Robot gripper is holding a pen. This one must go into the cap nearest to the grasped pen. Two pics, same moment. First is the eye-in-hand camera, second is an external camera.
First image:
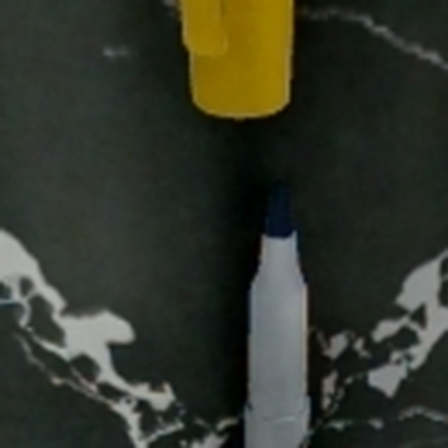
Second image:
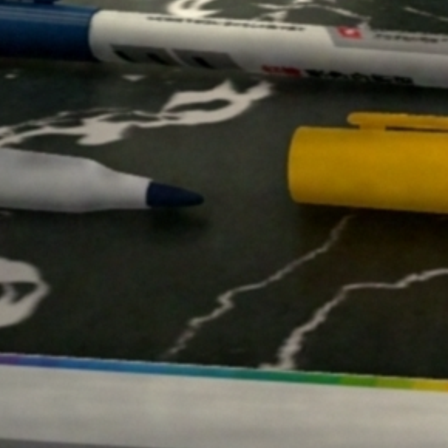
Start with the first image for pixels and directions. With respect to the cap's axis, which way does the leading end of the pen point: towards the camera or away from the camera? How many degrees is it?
Away, 3°

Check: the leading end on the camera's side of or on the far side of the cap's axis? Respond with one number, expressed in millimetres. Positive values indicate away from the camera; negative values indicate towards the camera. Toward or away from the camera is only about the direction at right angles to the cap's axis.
+4

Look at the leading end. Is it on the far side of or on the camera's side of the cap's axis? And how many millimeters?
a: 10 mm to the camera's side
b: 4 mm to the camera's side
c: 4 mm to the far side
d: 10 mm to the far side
c

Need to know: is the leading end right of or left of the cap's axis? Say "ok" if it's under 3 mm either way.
Right
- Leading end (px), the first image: (280,179)
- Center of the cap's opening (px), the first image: (241,97)
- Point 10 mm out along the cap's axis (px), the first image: (243,179)
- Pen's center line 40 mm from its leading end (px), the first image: (277,416)
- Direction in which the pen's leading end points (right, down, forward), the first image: [0.02, -0.76, -0.64]
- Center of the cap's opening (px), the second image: (298,164)
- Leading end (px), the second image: (204,200)
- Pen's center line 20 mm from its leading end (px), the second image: (60,184)
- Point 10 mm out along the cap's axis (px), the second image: (228,160)
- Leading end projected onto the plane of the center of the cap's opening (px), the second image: (291,205)
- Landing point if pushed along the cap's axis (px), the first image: (281,82)

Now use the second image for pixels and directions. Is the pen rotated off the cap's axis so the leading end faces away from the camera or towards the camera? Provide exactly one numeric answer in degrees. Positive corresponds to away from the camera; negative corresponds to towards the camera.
+1

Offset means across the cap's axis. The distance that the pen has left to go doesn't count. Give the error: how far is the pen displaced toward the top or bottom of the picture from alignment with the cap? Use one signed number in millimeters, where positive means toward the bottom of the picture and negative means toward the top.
+6 mm

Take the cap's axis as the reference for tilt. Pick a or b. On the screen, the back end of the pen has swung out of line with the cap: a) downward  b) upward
b
